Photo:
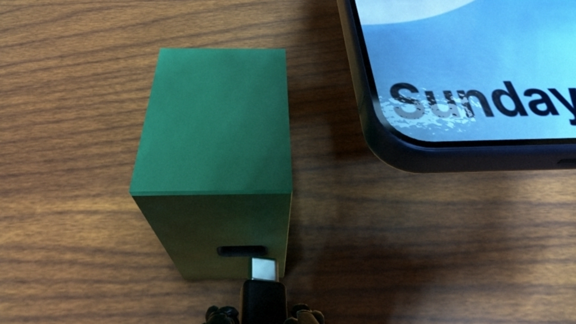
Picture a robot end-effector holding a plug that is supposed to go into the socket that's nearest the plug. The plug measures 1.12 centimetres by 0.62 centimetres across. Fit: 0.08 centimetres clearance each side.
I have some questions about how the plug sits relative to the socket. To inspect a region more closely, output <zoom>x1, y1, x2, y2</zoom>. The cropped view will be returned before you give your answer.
<zoom>180, 154, 350, 324</zoom>
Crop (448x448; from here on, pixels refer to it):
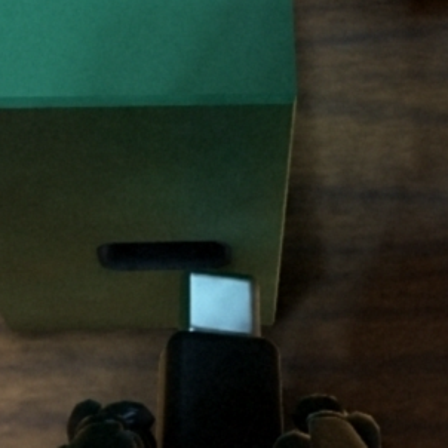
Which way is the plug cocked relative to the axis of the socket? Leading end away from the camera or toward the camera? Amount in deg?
10 deg away
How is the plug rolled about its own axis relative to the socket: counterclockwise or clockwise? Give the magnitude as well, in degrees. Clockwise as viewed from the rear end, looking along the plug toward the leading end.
15 deg clockwise
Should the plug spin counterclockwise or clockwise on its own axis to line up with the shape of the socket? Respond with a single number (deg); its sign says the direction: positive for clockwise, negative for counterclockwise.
-15
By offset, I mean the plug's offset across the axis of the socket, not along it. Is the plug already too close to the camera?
Yes
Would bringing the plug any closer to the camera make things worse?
Yes
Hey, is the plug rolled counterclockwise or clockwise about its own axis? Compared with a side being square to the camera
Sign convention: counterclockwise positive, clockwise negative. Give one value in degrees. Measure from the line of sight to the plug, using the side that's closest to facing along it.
-14
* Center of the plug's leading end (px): (219, 273)
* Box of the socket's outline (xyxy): [99, 241, 226, 270]
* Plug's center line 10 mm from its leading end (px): (219, 366)
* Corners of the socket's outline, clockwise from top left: (99, 243), (225, 241), (226, 267), (107, 270)
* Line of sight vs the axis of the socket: 69 deg
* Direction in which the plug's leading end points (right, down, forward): [-0.05, -0.72, 0.69]
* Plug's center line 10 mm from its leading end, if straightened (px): (219, 372)
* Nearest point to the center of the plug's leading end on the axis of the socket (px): (164, 279)
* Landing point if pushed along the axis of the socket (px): (219, 249)
